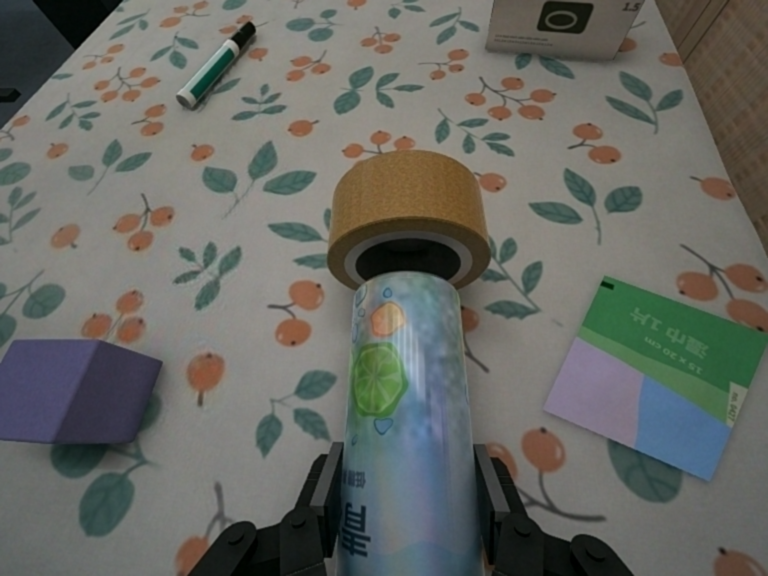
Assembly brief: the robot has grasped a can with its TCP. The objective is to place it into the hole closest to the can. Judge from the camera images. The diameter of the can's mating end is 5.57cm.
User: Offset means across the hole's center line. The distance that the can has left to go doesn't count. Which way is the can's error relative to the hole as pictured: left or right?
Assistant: Left
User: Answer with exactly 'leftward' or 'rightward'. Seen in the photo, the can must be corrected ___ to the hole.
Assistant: rightward
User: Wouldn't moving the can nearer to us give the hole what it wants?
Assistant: Yes
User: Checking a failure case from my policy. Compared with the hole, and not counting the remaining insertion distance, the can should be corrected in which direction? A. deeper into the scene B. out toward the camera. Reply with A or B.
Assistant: B
